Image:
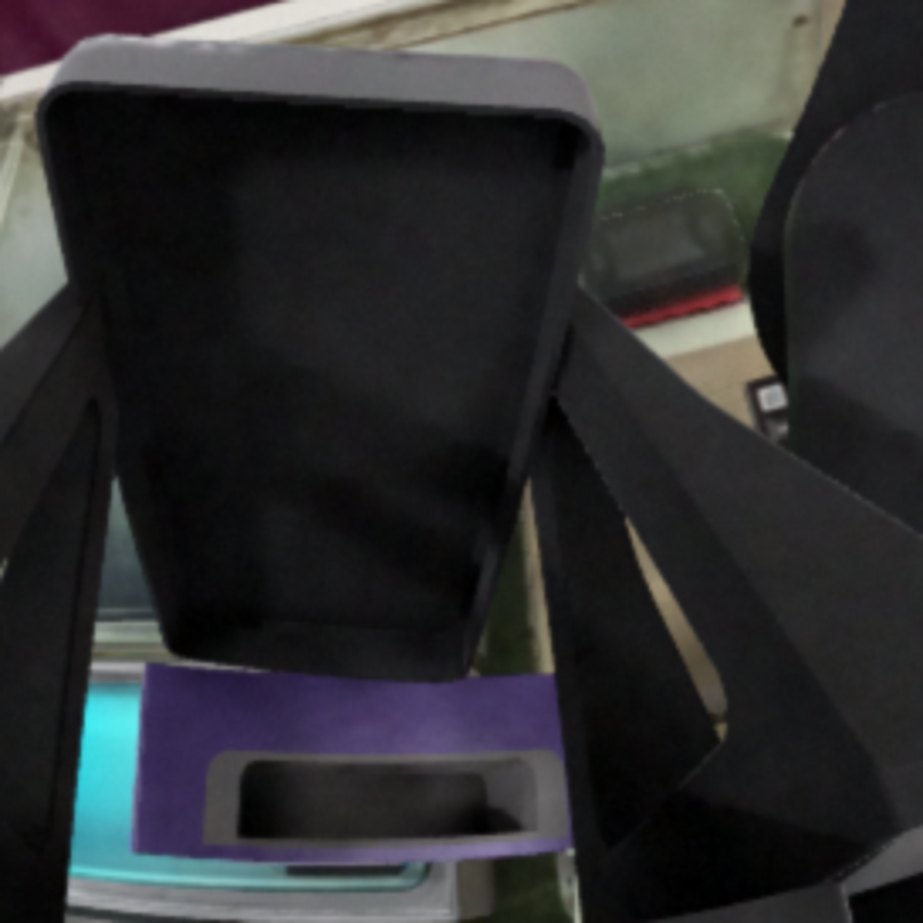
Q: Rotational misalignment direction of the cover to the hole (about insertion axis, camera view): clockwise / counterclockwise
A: clockwise
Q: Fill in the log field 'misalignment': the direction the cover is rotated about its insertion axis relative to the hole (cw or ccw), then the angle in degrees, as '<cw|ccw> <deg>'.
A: cw 7
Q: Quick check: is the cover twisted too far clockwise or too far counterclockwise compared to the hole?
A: clockwise
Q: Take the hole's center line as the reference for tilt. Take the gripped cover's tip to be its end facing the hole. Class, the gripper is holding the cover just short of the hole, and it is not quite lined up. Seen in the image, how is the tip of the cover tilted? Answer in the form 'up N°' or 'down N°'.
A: down 13°
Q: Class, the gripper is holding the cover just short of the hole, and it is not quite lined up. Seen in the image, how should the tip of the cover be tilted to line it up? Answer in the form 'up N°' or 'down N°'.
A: up 13°
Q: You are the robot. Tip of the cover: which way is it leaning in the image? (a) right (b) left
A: a
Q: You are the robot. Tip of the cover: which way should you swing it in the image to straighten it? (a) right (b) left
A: b
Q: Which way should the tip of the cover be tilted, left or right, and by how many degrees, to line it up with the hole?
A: Left, 10 degrees
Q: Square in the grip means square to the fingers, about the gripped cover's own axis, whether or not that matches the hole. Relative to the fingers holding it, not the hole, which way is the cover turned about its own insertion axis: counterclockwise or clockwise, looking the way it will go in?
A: Clockwise
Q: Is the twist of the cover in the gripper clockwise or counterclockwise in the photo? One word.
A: clockwise
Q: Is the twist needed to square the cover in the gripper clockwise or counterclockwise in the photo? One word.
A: counterclockwise
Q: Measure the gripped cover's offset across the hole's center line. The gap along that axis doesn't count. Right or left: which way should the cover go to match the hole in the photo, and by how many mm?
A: Right, 16.2 mm
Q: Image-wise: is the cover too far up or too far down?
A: Too far up
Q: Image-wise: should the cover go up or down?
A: Down
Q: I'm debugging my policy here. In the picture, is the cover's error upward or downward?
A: Upward
